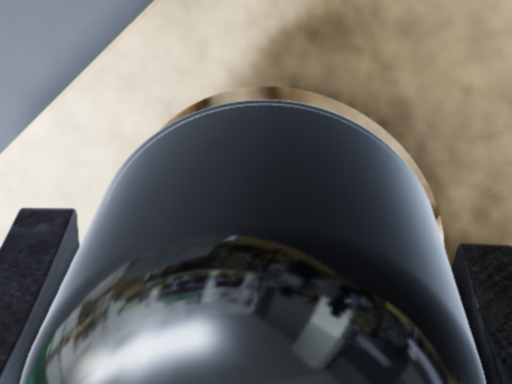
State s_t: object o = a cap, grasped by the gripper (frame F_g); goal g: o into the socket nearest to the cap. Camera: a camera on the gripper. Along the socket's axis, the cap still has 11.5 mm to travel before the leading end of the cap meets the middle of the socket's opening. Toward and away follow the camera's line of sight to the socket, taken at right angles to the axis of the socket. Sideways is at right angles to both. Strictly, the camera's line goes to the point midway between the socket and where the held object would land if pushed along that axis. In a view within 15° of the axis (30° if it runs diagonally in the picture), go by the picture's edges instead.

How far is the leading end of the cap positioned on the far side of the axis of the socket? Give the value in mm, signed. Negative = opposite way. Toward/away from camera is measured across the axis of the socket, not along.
-3
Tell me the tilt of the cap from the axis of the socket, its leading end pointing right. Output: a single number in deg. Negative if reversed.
-12
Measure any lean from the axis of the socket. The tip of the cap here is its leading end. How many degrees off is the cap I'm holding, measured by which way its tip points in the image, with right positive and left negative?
-12°
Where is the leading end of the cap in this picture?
(267, 261)
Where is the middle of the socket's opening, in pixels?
(279, 242)
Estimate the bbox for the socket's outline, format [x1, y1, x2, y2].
[126, 86, 443, 377]
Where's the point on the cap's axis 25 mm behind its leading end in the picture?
(259, 371)
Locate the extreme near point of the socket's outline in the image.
(344, 104)
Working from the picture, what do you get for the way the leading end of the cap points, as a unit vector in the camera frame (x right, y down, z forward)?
[-0.02, -0.36, 0.93]
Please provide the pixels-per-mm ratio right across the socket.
5.9
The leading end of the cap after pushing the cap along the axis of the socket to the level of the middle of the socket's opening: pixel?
(283, 226)
